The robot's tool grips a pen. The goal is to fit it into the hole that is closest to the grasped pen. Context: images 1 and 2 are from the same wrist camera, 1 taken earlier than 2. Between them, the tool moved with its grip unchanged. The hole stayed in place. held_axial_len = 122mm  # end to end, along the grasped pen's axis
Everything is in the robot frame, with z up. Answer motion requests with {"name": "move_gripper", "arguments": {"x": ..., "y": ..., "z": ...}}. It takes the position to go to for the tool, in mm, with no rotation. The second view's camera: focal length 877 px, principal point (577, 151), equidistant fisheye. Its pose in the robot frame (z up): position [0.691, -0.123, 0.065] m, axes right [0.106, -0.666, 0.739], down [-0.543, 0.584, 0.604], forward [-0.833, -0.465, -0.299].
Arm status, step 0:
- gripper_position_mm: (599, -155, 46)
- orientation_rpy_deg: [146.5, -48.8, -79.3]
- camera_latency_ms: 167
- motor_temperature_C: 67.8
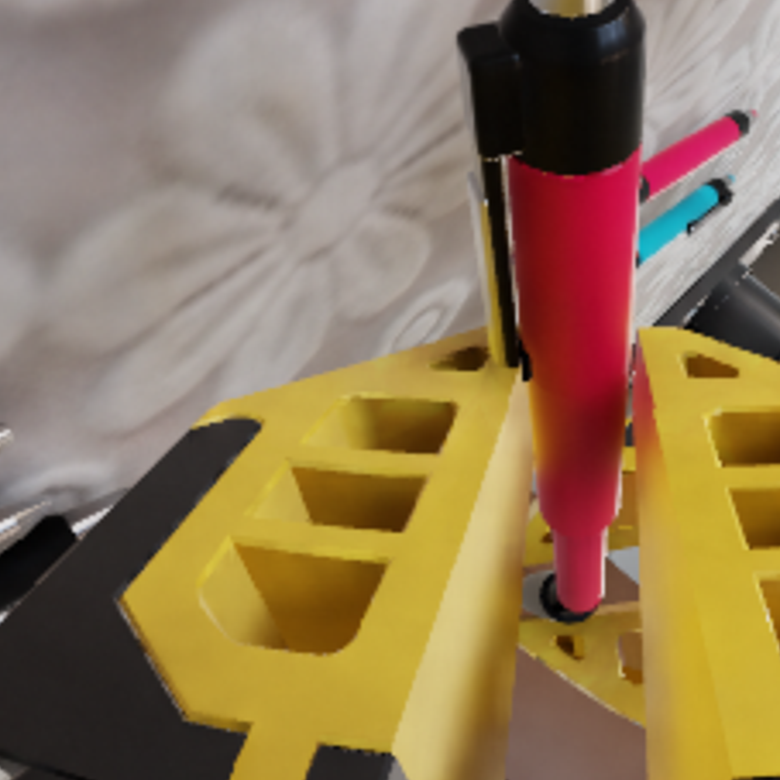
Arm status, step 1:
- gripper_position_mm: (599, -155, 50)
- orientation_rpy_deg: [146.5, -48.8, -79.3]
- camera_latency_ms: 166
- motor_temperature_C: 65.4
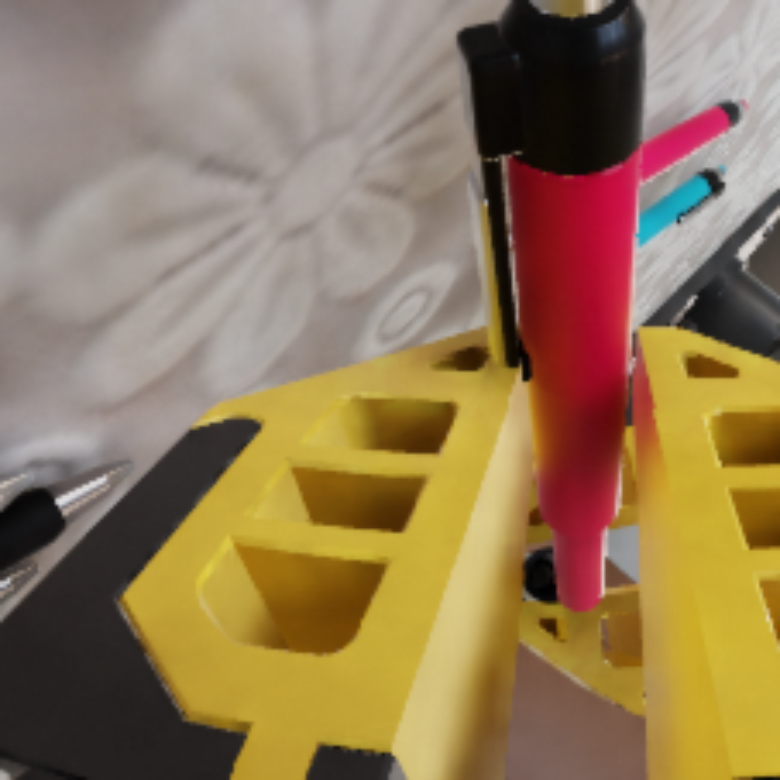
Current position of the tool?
(599, -155, 50)
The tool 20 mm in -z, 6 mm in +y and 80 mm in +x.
{"name": "move_gripper", "arguments": {"x": 679, "y": -149, "z": 30}}
